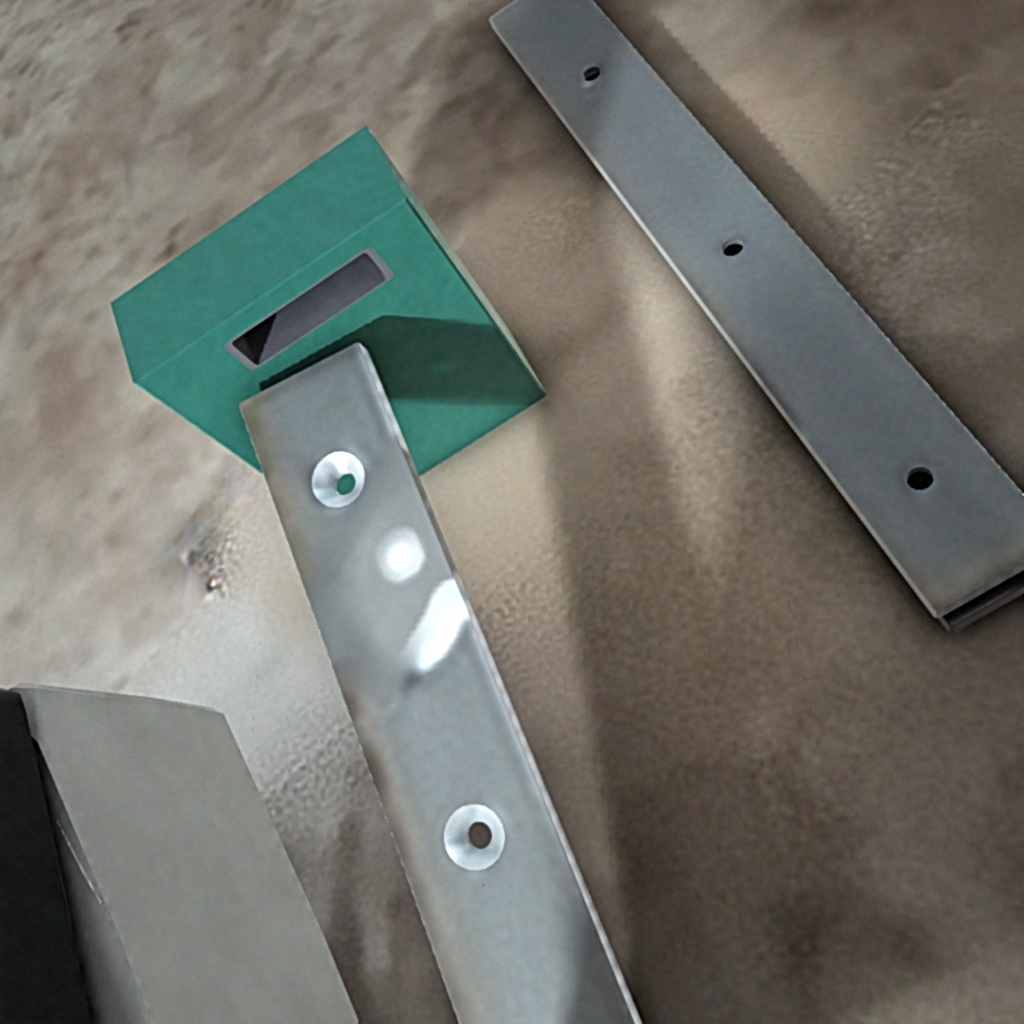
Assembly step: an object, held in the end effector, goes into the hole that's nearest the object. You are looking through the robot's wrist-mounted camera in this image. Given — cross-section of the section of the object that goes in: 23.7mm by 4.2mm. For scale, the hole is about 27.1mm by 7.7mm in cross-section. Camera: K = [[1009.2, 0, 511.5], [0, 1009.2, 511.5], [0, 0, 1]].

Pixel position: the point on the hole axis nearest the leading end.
[317, 328]

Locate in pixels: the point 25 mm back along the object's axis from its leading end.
[351, 504]

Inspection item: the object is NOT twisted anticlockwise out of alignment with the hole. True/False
True

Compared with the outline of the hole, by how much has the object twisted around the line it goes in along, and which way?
Clockwise, 3°.

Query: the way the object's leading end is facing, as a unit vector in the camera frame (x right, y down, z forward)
[-0.38, -0.88, 0.29]

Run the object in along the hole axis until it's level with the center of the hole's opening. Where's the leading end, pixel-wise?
[295, 357]

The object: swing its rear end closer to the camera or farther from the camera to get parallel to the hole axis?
Closer

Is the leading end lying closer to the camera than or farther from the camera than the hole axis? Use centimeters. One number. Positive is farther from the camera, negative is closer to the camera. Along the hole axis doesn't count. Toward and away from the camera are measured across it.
+0.9

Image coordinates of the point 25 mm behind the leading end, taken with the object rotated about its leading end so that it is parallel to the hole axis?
[347, 485]

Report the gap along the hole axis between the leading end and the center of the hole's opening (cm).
0.5

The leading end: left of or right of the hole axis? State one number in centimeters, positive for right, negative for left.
-0.5

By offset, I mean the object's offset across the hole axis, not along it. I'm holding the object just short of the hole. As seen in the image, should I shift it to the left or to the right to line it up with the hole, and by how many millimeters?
To the right, 5 mm

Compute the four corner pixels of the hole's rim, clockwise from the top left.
[229, 342], [365, 251], [388, 278], [257, 366]

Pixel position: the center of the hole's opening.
[309, 310]

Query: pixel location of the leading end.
[302, 376]

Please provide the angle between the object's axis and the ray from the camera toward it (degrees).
62
